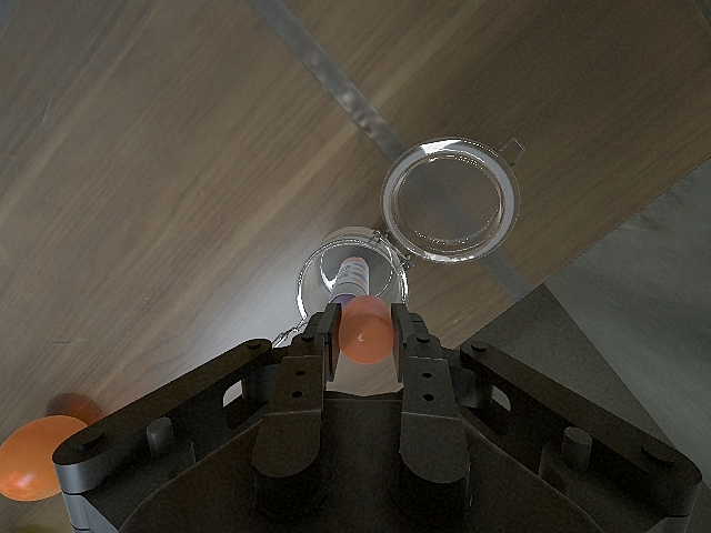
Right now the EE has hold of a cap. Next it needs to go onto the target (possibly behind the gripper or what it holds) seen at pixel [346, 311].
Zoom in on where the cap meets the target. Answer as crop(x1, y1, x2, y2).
crop(300, 230, 460, 390)
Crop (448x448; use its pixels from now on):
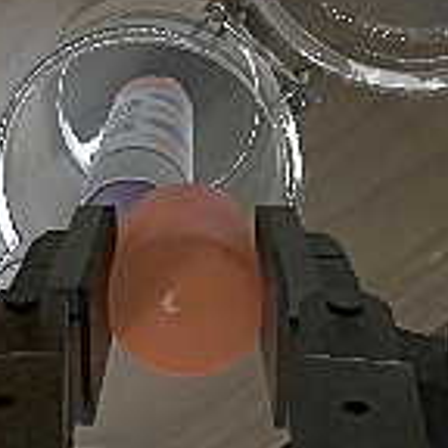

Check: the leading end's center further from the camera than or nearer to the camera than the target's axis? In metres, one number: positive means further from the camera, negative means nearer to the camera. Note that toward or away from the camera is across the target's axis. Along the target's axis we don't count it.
-0.0054

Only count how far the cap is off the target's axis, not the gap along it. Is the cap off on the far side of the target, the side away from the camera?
No

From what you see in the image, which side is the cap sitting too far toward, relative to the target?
The right

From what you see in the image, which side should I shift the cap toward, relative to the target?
The left

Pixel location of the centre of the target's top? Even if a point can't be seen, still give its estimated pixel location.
[130, 229]

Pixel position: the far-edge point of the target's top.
[125, 281]

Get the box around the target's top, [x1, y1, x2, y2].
[74, 175, 187, 280]

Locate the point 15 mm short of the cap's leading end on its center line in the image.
[185, 282]

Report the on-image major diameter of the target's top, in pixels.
114

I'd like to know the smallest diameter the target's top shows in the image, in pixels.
105

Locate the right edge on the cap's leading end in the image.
[255, 255]

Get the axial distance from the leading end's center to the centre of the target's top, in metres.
0.0188

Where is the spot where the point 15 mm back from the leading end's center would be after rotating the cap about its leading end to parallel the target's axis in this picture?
[185, 282]

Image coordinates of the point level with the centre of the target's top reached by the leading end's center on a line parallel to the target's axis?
[187, 212]
